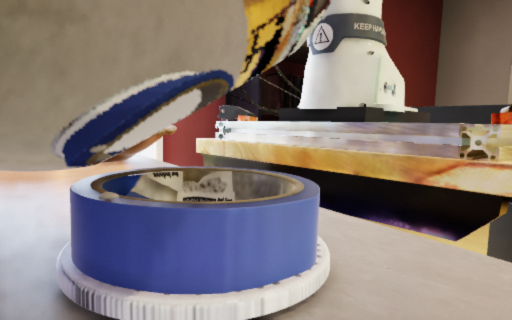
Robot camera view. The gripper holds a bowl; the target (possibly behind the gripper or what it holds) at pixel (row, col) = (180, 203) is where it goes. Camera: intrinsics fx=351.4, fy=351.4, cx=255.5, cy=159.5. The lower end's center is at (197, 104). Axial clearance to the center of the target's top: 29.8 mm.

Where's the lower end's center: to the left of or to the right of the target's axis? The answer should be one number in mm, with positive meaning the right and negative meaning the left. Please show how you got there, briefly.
Lower end at (197, 104), target at (203, 180)
Gap along the axis ≈ 29.8 mm
Pushed straight on, it lands at (196, 184)
Its miss has a component of 6.8 px to the left
Scale that way ≈ 2.58 px/mm
Offset = 6.8 / 2.58 = 2.6 mm
=> -2.6
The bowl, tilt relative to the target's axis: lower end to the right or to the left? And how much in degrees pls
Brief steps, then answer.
Lower end at (197, 104)
30 mm back along its center line: (153, 29)
If it were straight, that would be at (199, 21)
The difference has a component of 45.2 px to the left
At about 2.88 px/mm, that's 45.2 / 2.88 = 15.7 mm
Its back end leans asin(15.7 / 30) = 32° that way, so its lower end points to the right
=> Right, 32°
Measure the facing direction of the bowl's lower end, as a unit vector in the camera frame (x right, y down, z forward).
[0.48, 0.84, 0.24]
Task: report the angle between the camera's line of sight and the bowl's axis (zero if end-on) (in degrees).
88°
